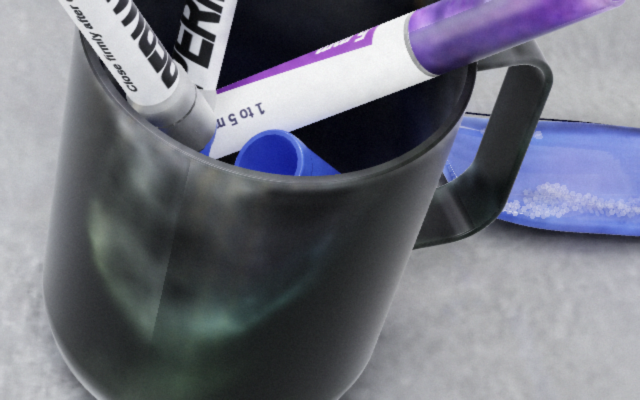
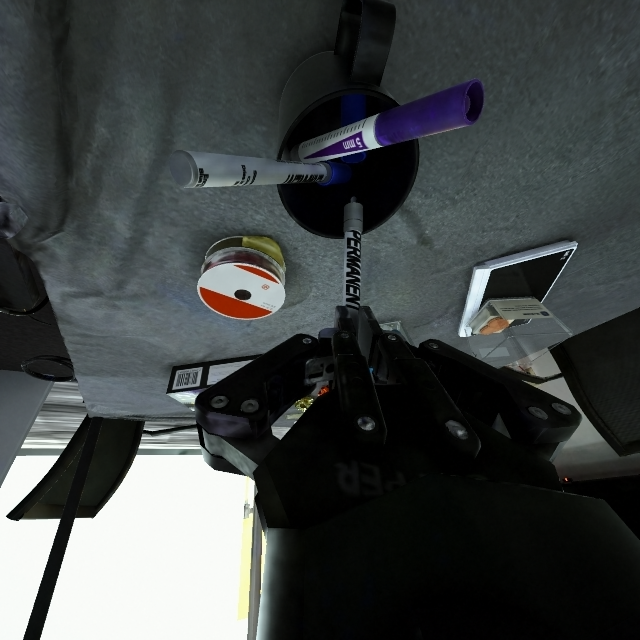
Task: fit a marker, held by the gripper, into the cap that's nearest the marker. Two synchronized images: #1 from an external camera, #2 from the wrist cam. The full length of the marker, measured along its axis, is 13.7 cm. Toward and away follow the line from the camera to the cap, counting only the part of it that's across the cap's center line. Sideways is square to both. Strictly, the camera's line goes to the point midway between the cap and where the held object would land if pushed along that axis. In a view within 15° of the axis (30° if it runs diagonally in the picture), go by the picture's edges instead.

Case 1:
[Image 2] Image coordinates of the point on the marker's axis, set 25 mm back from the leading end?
(352, 231)

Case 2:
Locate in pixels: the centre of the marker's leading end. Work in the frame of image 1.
(200, 147)

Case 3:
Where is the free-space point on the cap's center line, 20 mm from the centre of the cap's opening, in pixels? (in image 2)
(353, 188)

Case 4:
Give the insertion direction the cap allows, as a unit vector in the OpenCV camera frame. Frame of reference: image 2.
[-0.01, -1.00, -0.09]

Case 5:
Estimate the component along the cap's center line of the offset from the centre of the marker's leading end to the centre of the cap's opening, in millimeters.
23.5

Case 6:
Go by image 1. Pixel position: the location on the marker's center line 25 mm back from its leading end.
(155, 85)

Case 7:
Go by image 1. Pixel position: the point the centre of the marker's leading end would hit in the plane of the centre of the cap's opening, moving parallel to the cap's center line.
(253, 185)

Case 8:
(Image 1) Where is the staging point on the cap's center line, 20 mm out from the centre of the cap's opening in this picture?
(223, 133)

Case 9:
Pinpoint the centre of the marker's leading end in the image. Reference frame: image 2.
(353, 196)

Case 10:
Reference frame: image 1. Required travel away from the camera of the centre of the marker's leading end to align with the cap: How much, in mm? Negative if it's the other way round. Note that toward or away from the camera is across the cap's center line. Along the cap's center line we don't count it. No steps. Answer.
-0.2

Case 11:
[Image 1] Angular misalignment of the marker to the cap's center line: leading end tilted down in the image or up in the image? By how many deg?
12° down

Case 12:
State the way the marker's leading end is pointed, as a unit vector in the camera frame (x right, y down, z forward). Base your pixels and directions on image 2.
[0.03, -0.99, 0.11]

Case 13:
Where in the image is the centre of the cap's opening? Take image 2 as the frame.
(353, 157)

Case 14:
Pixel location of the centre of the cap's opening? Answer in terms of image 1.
(268, 165)

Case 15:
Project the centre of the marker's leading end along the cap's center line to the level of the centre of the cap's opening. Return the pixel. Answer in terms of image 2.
(353, 161)

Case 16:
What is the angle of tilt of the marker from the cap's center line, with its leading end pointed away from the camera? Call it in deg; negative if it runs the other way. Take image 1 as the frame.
0

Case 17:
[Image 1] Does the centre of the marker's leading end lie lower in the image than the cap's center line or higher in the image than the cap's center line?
lower

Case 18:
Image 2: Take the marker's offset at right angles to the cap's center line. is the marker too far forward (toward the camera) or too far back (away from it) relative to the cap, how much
too far back, 5.1 mm

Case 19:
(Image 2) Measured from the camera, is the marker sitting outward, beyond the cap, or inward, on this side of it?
Outward

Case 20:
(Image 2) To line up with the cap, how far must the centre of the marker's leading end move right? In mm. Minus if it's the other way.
-0.4

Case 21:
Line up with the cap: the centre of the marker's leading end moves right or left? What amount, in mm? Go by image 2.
0.4 mm left
